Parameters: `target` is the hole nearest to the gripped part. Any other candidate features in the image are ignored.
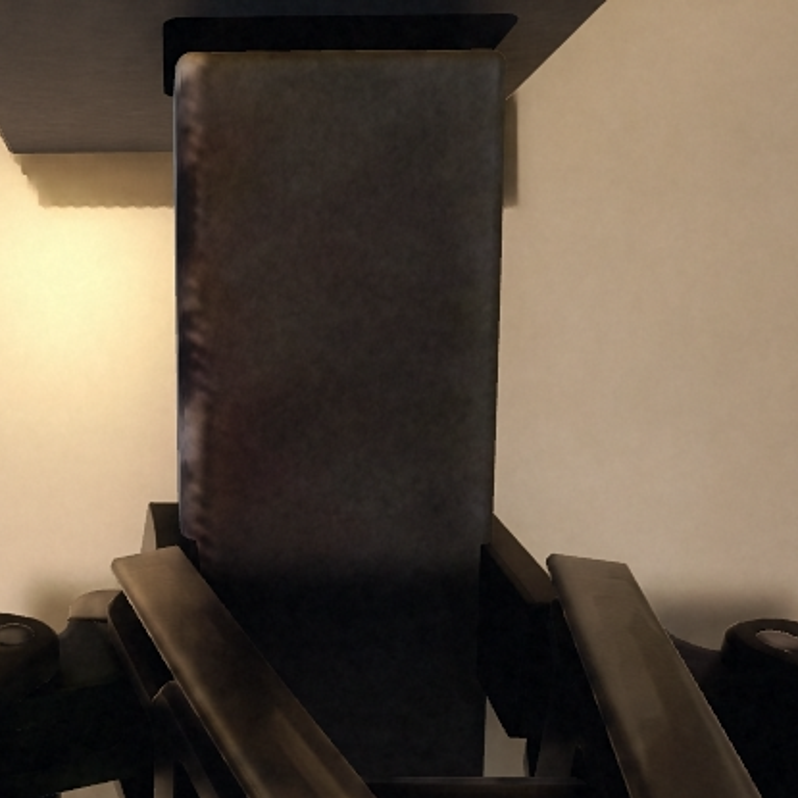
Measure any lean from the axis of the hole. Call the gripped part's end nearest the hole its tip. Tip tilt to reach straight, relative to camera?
8° away from the camera.
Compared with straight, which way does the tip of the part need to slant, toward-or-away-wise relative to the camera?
Away from the camera
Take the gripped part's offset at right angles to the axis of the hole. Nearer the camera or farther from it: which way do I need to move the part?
Farther from it.
